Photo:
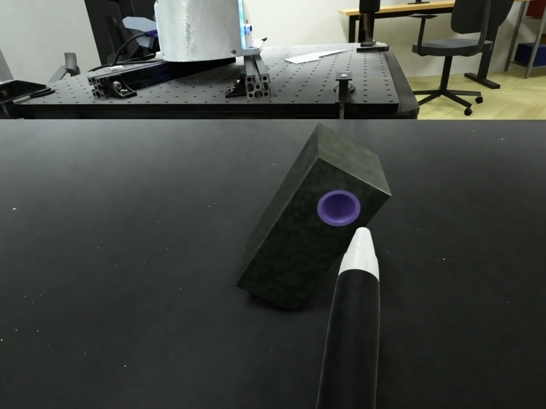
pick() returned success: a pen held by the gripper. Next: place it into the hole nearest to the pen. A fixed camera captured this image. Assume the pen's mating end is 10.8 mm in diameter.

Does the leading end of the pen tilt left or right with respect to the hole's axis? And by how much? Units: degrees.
Right, 10°
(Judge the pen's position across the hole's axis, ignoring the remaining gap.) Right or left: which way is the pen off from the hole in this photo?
It's off to the right.
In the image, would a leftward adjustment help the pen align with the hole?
Yes
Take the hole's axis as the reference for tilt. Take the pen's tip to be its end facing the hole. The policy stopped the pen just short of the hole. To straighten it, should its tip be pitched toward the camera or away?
Its tip should be pitched away from the camera.
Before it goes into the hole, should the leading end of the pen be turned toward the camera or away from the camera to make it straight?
away
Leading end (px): (363, 231)
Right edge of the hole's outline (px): (356, 206)
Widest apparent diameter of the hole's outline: 35 px
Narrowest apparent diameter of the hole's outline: 29 px
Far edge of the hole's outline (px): (340, 222)
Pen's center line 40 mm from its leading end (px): (349, 364)
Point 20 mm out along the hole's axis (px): (341, 245)
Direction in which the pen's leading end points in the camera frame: [0.26, -0.64, 0.72]
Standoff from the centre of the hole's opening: 14.4 mm
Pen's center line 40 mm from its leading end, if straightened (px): (384, 352)
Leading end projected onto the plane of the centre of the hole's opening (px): (358, 205)
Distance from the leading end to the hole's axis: 6.6 mm
